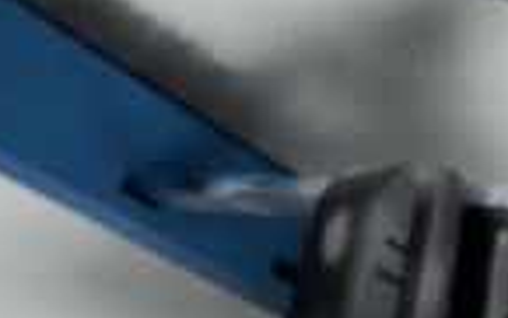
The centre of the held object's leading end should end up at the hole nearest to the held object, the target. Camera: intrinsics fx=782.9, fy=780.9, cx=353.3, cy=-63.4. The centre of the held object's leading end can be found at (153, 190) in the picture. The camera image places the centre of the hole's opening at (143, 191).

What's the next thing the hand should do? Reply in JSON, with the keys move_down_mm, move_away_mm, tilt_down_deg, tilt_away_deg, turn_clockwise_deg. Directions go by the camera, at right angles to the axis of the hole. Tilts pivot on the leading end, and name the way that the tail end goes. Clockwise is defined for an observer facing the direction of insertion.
{"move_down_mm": 0.3, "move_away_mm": -1.7, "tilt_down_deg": 1, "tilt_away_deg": 0, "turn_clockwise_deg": -1}
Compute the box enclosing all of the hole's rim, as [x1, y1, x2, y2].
[118, 170, 166, 211]
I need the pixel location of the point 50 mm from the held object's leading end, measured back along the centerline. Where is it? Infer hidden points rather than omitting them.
(286, 196)
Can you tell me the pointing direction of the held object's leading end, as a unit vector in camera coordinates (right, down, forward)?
[-0.70, 0.20, 0.68]
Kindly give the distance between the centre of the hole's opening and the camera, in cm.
20.4 cm
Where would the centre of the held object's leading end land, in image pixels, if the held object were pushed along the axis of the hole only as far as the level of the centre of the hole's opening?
(149, 190)
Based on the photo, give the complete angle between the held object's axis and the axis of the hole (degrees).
1°
